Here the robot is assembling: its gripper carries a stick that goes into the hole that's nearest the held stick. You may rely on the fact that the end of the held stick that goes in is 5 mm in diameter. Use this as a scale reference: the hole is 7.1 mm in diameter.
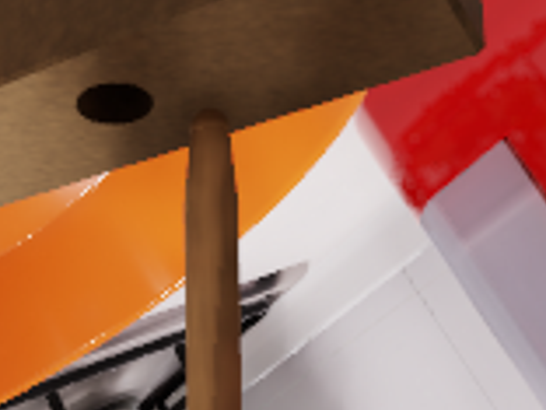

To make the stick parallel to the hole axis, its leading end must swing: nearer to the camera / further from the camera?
Further
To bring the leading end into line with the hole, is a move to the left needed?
Yes
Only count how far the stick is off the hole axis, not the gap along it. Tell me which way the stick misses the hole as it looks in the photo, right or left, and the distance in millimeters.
Right, 8.6 millimeters
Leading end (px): (209, 107)
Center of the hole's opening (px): (114, 104)
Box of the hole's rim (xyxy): [75, 82, 153, 124]
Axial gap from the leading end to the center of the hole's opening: 1.1 mm
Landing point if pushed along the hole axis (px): (209, 97)
